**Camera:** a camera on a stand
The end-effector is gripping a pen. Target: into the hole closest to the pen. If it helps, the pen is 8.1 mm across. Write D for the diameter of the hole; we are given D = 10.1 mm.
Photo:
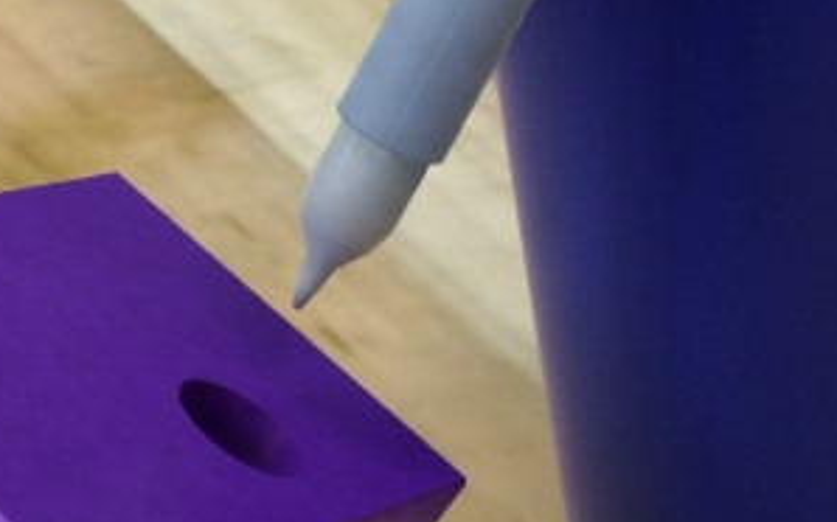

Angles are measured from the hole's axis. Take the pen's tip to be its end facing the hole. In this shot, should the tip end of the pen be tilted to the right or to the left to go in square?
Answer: It should be tilted to the left.

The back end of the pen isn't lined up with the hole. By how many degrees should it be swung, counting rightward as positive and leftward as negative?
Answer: +7°

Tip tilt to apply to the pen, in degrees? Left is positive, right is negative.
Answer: +7°

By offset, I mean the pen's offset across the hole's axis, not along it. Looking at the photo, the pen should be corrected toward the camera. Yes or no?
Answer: Yes

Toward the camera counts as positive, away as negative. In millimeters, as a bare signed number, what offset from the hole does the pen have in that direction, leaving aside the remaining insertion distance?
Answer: -6.2

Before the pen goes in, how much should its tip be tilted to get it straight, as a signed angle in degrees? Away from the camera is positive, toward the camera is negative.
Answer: +2°

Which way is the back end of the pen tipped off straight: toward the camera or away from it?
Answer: The back end is tipped away from the camera.

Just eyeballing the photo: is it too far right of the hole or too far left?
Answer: It's too far left.

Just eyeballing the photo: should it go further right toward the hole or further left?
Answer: It should go further right.
